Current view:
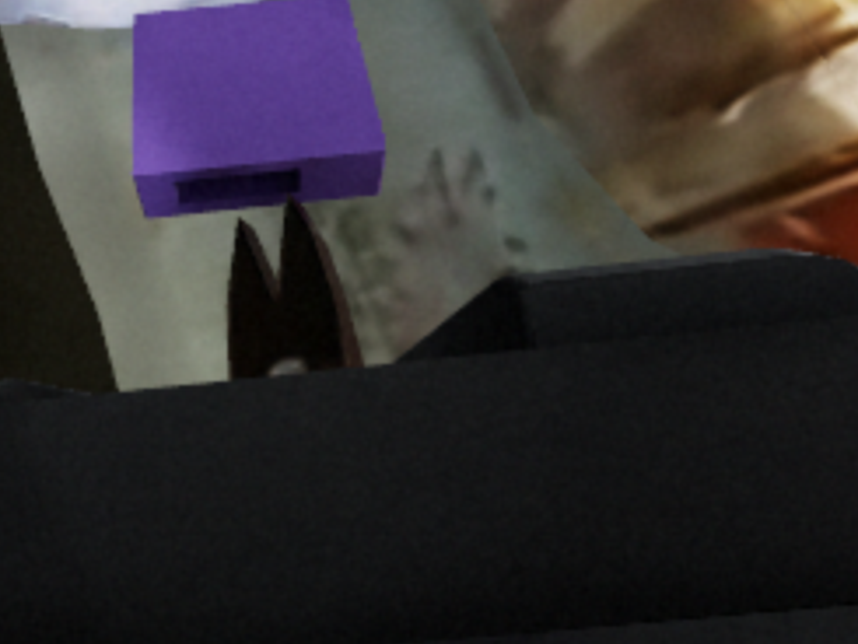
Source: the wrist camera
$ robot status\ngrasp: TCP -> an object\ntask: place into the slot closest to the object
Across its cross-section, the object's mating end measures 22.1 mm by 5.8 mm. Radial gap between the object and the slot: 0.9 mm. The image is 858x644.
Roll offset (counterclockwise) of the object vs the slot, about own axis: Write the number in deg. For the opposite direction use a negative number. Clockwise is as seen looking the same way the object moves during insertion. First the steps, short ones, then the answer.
Across its leading end, its midline runs from (244, 221) to (297, 197)
Matched to the slot, that would run from (239, 213) to (301, 206)
So it's rolled about 30° counterclockwise
Answer: +30

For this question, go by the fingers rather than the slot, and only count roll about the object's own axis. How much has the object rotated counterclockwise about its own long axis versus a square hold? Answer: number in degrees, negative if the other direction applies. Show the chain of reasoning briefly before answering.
Across its leading end, its midline runs from (244, 221) to (297, 197)
Square in the fingers, that would run from (239, 214) to (301, 205)
So it's rolled about 27° counterclockwise
Answer: +27

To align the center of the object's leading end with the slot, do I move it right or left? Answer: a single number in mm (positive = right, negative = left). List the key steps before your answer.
Leading end at (270, 209), slot at (238, 186)
Gap along the axis ≈ 3.7 mm
Pushed straight in, it lands at (268, 193)
Its miss has a component of 29.4 px right
Scale that way ≈ 5.21 px/mm
Offset = 29.4 / 5.21 = 5.6 mm
Answer: -5.6

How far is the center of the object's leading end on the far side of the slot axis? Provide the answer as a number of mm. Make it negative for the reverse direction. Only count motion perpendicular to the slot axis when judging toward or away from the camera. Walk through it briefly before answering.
Leading end at (270, 209), slot at (238, 186)
Gap along the axis ≈ 3.7 mm
Pushed straight in, it lands at (268, 193)
Its miss has a component of 10.2 px away from the camera
Scale that way ≈ 2.99 px/mm
Offset = 10.2 / 2.99 = 3.4 mm
Answer: +3.4
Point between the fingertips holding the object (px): (297, 454)
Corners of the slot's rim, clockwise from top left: (172, 181), (300, 168), (300, 191), (178, 204)
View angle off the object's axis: 56°
